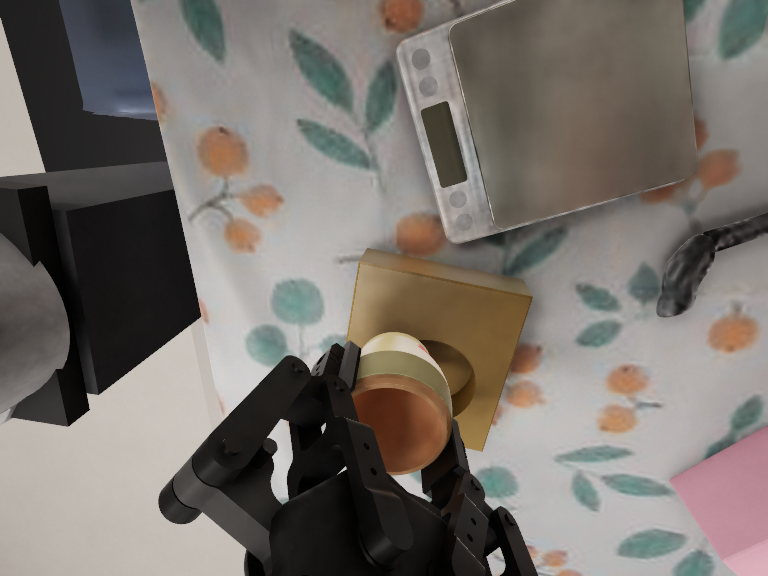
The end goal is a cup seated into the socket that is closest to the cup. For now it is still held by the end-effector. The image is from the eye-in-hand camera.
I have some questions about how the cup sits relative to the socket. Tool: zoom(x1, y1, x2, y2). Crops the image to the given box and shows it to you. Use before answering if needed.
zoom(270, 180, 530, 440)
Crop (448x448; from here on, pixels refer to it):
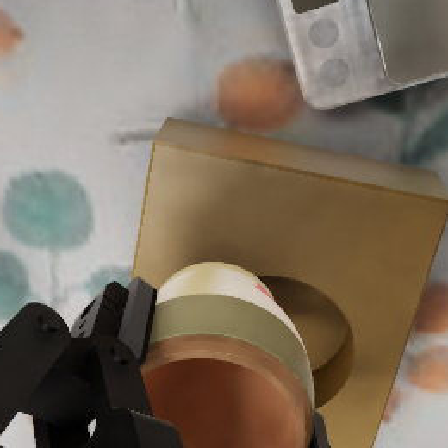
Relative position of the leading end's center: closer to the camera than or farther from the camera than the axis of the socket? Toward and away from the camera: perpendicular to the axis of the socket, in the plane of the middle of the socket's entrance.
closer
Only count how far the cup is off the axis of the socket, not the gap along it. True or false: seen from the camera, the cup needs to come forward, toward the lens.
False
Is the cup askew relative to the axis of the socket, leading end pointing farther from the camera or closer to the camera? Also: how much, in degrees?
2° closer
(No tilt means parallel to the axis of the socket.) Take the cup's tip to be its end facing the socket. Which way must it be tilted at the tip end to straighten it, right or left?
right
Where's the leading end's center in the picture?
[215, 315]
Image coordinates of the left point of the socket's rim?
[189, 338]
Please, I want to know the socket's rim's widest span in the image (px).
166
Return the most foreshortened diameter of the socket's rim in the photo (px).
142
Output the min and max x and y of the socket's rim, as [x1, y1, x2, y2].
[189, 275, 354, 418]
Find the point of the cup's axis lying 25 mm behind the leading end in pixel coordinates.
[211, 361]
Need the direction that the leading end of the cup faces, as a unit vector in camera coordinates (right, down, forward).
[0.07, -0.38, 0.92]
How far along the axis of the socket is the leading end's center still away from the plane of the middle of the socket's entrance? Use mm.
5.2 mm
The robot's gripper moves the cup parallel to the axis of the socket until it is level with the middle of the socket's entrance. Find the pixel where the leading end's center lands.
[216, 307]
